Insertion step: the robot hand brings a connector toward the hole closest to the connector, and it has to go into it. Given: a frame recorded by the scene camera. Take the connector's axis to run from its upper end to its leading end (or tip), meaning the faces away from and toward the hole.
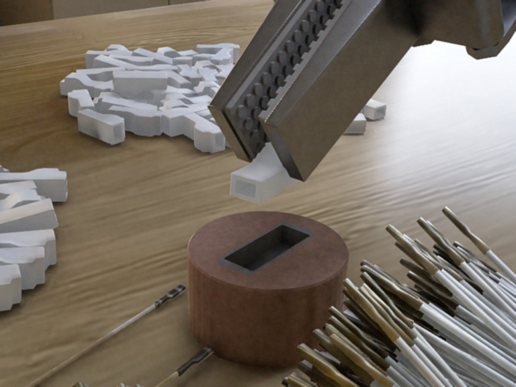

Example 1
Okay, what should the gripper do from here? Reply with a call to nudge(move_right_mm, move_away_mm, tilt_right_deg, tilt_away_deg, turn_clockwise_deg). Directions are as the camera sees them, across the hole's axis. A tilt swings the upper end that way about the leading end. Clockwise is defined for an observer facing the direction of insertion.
nudge(0.2, 0.4, -2, -3, 8)

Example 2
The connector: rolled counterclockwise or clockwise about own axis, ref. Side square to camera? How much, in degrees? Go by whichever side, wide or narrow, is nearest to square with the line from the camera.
Clockwise, 28.1°

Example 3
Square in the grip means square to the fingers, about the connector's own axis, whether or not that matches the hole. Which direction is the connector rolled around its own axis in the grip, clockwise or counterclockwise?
Counterclockwise

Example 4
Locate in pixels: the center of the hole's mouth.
[268, 246]

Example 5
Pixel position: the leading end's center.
[269, 185]

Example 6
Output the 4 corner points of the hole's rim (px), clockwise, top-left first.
[223, 258], [282, 224], [310, 235], [252, 271]

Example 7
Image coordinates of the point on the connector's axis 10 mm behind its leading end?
[272, 151]

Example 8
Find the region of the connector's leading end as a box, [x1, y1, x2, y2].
[229, 168, 307, 205]

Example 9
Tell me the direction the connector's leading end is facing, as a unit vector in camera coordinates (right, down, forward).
[-0.07, 0.92, 0.38]

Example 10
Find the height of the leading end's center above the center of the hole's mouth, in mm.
19.5 mm

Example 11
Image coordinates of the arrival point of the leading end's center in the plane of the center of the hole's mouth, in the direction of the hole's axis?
[267, 247]
